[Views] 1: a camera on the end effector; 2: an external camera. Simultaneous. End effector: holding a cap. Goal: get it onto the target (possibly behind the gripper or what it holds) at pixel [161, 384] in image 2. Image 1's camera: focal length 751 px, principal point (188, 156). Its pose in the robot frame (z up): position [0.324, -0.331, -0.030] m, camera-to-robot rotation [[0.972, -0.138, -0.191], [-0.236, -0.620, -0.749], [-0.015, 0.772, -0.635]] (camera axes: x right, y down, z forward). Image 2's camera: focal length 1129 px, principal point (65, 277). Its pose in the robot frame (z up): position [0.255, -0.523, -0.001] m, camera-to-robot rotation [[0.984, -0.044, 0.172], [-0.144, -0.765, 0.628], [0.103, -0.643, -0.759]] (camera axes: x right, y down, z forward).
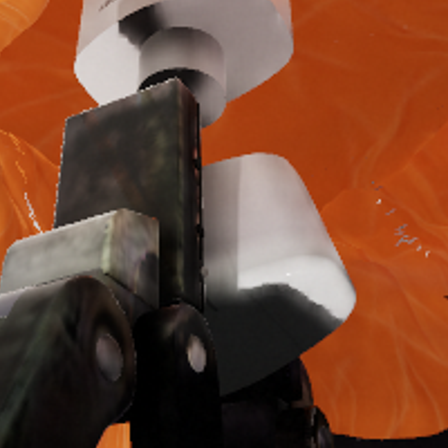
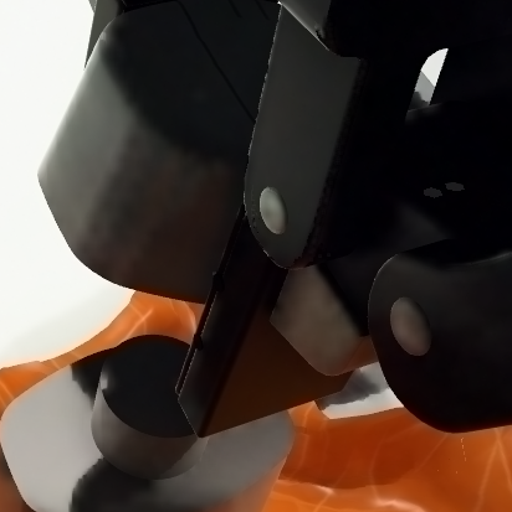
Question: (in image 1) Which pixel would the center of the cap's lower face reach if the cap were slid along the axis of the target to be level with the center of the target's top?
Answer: (182, 92)

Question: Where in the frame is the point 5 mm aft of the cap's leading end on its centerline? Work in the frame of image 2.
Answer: (230, 182)

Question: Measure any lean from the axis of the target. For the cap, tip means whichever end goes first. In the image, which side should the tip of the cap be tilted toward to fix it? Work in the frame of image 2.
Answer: Right

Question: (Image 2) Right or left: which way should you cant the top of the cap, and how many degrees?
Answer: Left, 13 degrees

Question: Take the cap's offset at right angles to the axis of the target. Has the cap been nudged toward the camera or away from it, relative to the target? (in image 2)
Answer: Away from it

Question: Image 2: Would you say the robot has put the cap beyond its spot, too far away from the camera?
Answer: Yes

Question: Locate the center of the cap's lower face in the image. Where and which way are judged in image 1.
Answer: (178, 240)

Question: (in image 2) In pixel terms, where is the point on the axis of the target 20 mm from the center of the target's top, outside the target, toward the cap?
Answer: (187, 297)

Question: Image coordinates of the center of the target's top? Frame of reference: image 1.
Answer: (180, 101)

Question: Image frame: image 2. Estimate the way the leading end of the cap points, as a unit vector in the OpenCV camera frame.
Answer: [-0.35, 0.64, 0.68]

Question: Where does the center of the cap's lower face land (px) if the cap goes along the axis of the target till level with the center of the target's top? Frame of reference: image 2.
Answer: (165, 371)

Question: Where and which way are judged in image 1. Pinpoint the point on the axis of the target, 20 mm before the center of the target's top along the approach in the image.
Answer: (178, 182)

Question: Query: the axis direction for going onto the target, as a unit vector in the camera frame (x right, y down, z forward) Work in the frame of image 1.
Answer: [0.01, -0.77, 0.63]

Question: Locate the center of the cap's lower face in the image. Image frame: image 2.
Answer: (212, 211)

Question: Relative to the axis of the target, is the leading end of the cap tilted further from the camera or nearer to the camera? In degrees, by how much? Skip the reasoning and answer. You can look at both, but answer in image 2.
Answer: nearer, 7°

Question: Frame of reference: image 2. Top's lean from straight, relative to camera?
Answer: 7° away from the camera.

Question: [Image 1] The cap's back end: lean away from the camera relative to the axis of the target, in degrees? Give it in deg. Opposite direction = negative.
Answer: -5

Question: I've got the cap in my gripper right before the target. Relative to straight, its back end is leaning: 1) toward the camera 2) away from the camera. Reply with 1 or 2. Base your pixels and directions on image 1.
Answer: 1
